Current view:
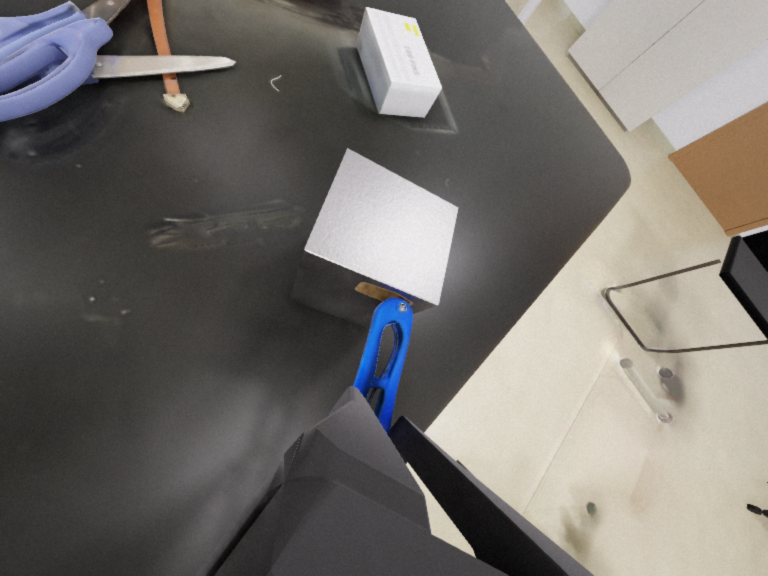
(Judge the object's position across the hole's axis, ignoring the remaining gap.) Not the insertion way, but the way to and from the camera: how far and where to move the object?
2.8 mm farther from the camera
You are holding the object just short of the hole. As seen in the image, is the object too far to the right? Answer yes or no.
Yes
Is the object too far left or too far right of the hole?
right
